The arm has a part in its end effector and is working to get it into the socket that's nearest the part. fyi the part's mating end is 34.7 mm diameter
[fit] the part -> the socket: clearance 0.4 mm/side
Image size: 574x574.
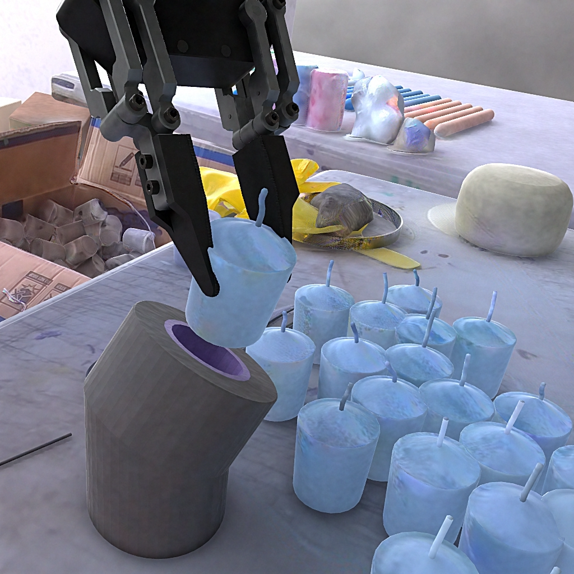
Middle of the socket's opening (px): (208, 349)
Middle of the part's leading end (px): (223, 323)
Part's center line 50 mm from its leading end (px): (257, 222)
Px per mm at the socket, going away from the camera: 0.7
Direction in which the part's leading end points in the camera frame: [-0.30, 0.78, 0.55]
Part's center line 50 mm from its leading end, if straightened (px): (291, 223)
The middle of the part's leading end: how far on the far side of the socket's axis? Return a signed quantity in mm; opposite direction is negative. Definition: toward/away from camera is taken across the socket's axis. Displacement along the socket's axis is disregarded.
-1.5
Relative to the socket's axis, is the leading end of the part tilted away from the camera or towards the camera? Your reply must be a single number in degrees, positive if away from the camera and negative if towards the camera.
26
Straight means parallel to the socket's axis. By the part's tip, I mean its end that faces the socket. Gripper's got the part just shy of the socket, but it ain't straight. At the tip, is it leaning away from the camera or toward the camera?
Away
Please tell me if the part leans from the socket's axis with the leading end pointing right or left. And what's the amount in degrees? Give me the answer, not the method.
Right, 12°
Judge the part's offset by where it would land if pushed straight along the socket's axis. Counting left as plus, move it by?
-0.8 mm
